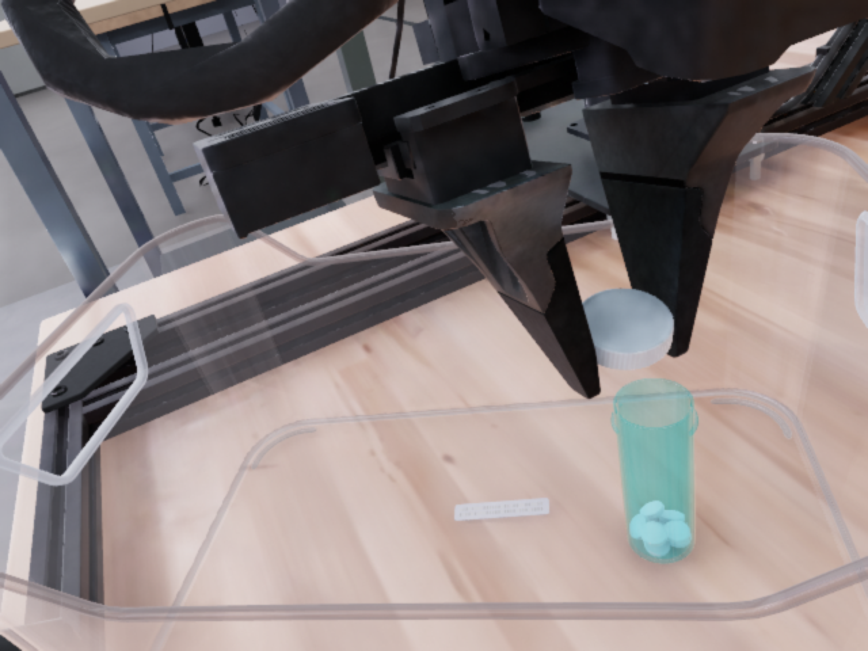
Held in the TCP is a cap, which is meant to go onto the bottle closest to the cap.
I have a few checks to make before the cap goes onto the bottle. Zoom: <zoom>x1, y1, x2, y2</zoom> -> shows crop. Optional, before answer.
<zoom>530, 220, 790, 480</zoom>
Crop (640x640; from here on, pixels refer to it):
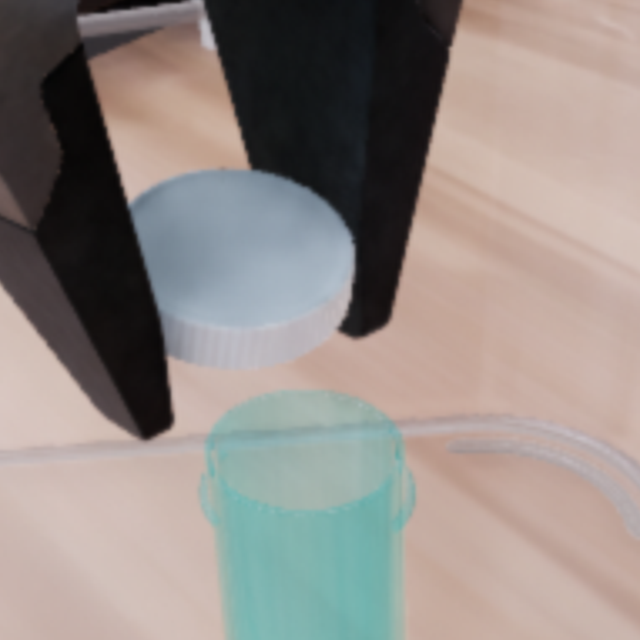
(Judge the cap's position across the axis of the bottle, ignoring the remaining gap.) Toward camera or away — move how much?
1.4 mm toward the camera.
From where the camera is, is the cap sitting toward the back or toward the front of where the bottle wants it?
back
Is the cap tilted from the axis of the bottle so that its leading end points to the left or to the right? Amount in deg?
left, 7°
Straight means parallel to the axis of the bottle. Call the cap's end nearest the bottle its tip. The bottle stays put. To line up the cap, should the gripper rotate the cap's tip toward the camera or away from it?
Rotate the tip 9° toward the camera.
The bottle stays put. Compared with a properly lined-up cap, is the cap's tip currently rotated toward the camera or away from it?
The tip is rotated 9° away from the camera.
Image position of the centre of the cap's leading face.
(227, 285)
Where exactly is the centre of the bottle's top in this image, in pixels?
(303, 448)
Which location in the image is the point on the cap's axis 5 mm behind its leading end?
(229, 254)
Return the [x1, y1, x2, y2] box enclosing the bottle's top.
[203, 387, 405, 514]
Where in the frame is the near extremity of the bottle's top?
(309, 515)
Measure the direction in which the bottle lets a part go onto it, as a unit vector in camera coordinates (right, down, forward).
[0.21, 0.82, 0.54]
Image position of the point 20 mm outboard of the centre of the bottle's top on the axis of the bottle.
(295, 314)
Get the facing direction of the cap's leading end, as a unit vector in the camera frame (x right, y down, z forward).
[0.13, 0.72, 0.68]
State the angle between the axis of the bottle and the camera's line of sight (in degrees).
49°
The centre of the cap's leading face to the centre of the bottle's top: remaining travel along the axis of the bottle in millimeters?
23.5 mm
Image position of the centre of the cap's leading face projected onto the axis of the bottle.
(293, 289)
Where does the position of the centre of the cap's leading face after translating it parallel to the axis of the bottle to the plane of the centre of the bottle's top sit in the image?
(240, 443)
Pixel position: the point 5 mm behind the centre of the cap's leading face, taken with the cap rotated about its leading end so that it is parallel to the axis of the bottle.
(224, 249)
